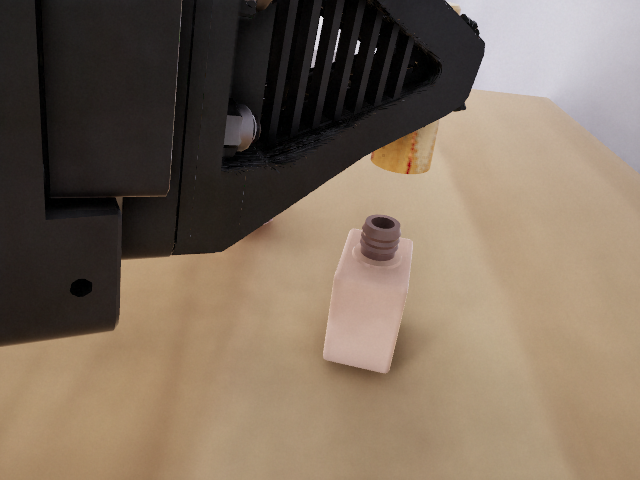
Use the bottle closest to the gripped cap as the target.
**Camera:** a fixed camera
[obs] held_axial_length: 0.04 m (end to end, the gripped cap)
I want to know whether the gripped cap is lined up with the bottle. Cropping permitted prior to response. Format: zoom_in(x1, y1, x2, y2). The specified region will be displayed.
zoom_in(320, 130, 450, 260)
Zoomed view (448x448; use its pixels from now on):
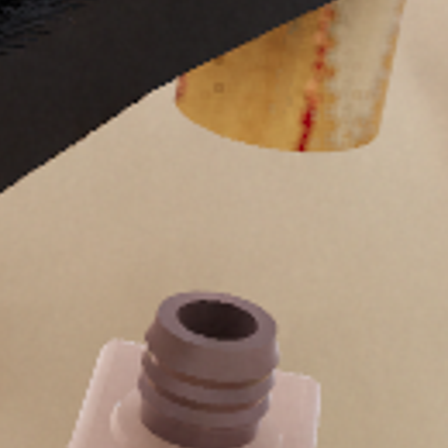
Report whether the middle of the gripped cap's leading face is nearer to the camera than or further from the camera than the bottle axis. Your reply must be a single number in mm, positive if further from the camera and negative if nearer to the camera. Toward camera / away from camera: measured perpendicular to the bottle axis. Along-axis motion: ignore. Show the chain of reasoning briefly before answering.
Lower end at (276, 111), bottle at (217, 319)
Gap along the axis ≈ 18.2 mm
Pushed straight on, it lands at (236, 315)
Its miss has a component of 7.6 px further from the camera
Scale that way ≈ 5.62 px/mm
Offset = 7.6 / 5.62 = 1.4 mm
=> 1.4
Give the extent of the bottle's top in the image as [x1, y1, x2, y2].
[155, 290, 278, 351]
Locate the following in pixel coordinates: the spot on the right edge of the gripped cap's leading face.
(380, 129)
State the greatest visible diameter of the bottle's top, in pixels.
123
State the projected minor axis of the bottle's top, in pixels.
57
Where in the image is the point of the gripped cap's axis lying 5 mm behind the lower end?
(288, 50)
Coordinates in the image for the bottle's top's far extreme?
(222, 292)
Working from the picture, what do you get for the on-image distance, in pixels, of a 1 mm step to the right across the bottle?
12.2
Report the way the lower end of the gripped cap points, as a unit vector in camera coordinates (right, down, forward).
[-0.10, 0.86, 0.49]
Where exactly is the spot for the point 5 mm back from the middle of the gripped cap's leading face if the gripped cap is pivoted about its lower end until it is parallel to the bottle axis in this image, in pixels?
(288, 50)
